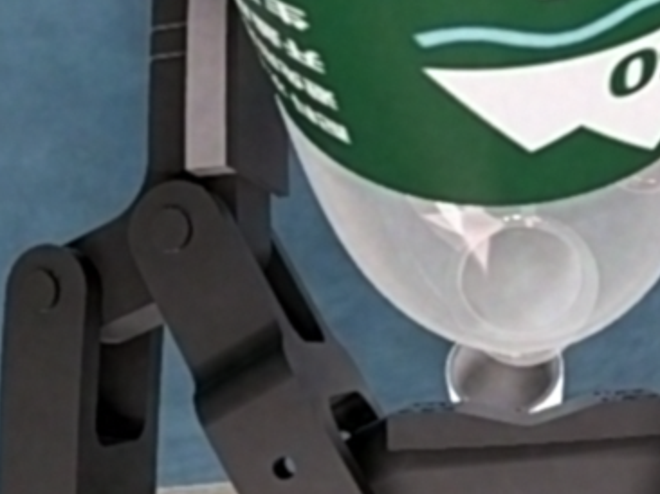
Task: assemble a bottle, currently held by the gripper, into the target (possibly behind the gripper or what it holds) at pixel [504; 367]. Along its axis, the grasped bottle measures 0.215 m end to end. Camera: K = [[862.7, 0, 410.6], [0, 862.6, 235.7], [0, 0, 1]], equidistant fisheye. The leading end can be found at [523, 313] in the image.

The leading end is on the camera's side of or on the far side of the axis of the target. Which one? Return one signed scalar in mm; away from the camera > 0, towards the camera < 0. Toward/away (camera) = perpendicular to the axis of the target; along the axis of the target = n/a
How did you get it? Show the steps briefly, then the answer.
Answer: Leading end at [523, 313], target at [504, 367]
Gap along the axis ≈ 35.5 mm
Pushed straight in, it lands at [527, 390]
Its miss has a component of 25.3 px towards the camera
Scale that way ≈ 3.16 px/mm
Offset = 25.3 / 3.16 = 8.0 mm
Final answer: -8.0
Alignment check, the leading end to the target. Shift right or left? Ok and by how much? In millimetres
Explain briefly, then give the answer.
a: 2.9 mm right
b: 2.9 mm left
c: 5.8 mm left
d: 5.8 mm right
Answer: Leading end at [523, 313], target at [504, 367]
Gap along the axis ≈ 35.5 mm
Pushed straight in, it lands at [527, 390]
Its miss has a component of 21.5 px right
Scale that way ≈ 3.72 px/mm
Offset = 21.5 / 3.72 = 5.8 mm
Final answer: c
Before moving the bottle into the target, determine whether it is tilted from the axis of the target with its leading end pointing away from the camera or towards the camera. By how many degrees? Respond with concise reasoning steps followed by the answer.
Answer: If it were straight, the bottle would be seen about 36° from end-on
It's seen about 23° from end-on
Its tail end leans 36 - 23 = 13° towards the camera, so its leading end points away from the camera
Final answer: away, 13°
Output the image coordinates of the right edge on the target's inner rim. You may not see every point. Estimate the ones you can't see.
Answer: [555, 363]
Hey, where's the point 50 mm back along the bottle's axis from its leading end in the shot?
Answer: [516, 203]
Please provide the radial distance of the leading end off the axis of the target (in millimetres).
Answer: 9.9 mm
